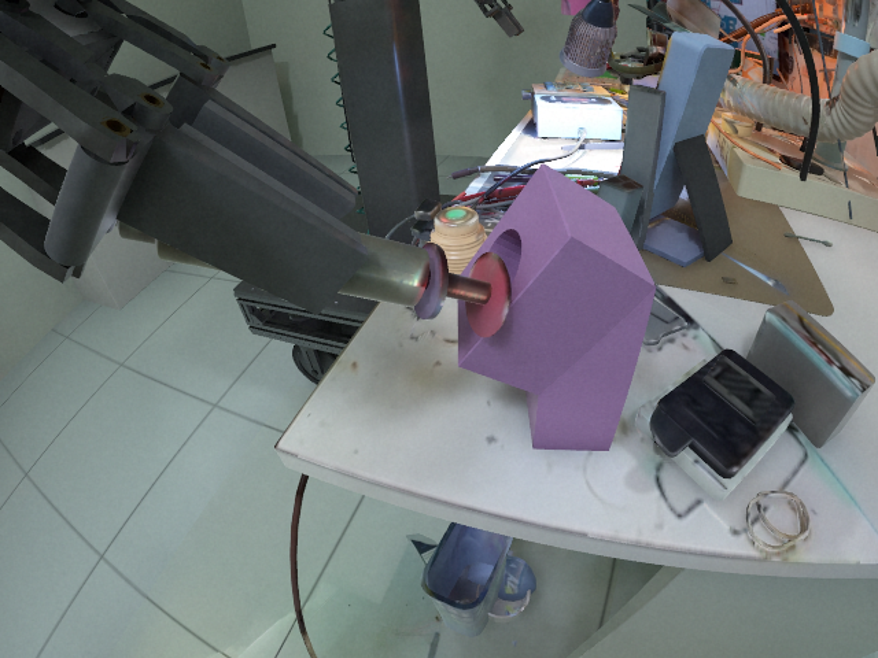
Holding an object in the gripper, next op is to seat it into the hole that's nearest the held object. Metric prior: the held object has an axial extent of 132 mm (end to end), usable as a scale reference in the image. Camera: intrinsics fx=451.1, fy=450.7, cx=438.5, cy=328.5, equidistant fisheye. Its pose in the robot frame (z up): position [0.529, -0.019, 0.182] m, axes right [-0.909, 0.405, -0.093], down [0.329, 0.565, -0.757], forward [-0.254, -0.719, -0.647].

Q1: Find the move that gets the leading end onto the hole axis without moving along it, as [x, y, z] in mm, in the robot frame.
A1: [-8.1, -12.7, 3.9]
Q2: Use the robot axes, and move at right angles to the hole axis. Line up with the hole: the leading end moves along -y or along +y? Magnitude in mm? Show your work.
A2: Move down in the image ≈ -11.0 mm, along [0.63, 0.24, -0.74]
Move farther from the camera ≈ 11.0 mm, along [-0.11, -0.92, -0.39]
y: -11.0 × 0.24 + 11.0 × -0.92 = -12.8 mm
So: 12.8 mm -y
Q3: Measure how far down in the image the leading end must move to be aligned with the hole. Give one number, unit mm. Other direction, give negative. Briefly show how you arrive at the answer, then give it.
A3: Leading end at (491, 294), hole at (499, 265)
Gap along the axis ≈ 2.9 mm
Pushed straight in, it lands at (498, 297)
Its miss has a component of 30.2 px down in the image
Scale that way ≈ 2.75 px/mm
Offset = 30.2 / 2.75 = 11.0 mm
So: -11.0
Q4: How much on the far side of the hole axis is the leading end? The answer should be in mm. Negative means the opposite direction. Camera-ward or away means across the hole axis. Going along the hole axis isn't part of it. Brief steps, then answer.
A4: Leading end at (491, 294), hole at (499, 265)
Gap along the axis ≈ 2.9 mm
Pushed straight in, it lands at (498, 297)
Its miss has a component of 12.0 px closer to the camera
Scale that way ≈ 1.09 px/mm
Offset = 12.0 / 1.09 = 11.0 mm
So: -11.0
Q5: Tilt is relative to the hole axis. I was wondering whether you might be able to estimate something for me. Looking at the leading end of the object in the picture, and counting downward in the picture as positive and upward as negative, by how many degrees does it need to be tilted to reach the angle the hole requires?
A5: +9°
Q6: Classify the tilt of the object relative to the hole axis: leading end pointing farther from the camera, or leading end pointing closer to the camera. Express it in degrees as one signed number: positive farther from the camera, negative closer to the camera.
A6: 8
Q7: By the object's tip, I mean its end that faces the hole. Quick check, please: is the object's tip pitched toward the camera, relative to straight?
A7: No
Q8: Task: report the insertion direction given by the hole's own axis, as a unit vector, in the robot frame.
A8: [-0.77, 0.32, -0.55]
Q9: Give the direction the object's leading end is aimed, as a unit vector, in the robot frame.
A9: [-0.87, 0.15, -0.48]
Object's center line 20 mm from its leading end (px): (440, 282)
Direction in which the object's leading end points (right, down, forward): [0.89, 0.16, 0.42]
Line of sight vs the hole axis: 68°
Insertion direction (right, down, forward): [0.88, 0.34, 0.32]
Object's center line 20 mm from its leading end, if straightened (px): (440, 272)
